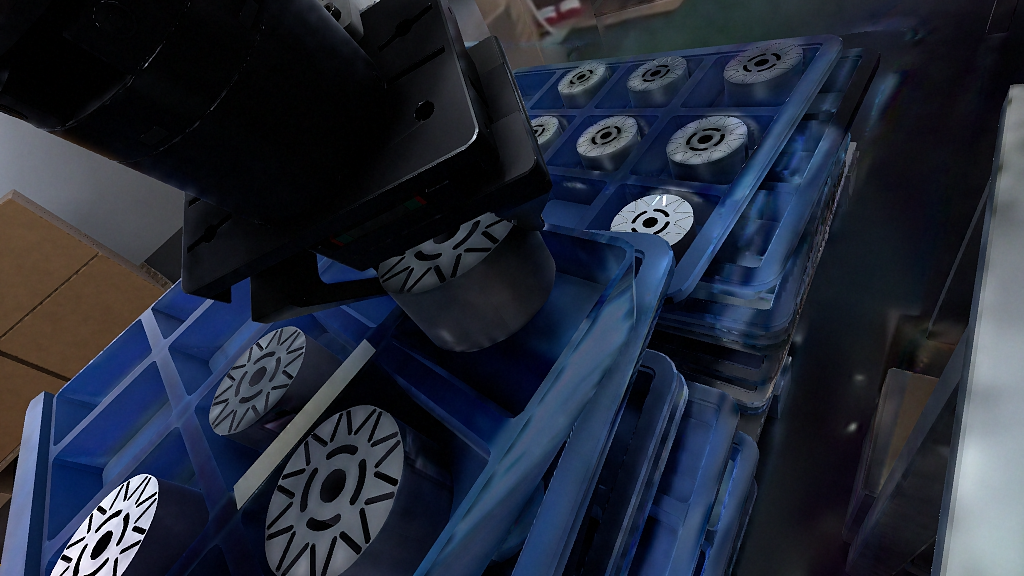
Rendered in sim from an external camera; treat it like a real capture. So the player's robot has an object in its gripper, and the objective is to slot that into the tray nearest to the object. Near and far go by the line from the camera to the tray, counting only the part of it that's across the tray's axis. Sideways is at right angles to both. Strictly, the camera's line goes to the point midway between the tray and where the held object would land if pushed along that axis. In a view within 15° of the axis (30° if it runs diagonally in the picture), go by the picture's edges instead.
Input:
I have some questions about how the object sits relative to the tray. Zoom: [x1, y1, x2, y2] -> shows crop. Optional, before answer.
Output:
[280, 140, 690, 550]
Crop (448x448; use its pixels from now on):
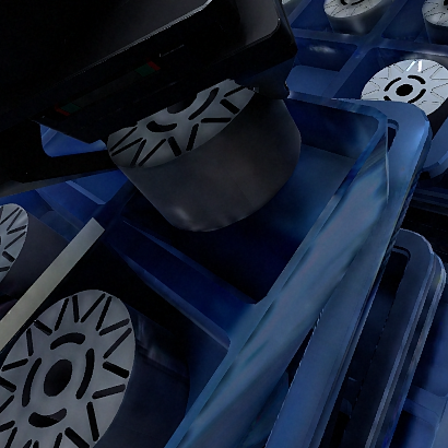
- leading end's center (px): (227, 166)
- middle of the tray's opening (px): (237, 172)
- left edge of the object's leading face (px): (162, 213)
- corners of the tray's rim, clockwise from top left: (226, 84), (385, 118), (256, 311), (115, 216)
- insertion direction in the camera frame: [0.43, 0.60, 0.67]
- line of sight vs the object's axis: 55°
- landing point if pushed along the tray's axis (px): (237, 178)

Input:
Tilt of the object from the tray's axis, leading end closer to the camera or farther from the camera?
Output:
closer

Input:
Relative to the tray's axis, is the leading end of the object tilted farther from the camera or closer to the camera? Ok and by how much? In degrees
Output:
closer, 5°

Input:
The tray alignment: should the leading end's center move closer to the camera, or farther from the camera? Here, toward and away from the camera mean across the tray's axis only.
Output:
farther

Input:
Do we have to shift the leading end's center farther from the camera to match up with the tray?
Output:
yes

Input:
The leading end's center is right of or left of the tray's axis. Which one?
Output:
left

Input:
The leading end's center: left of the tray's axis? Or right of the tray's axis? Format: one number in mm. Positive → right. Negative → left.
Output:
-2
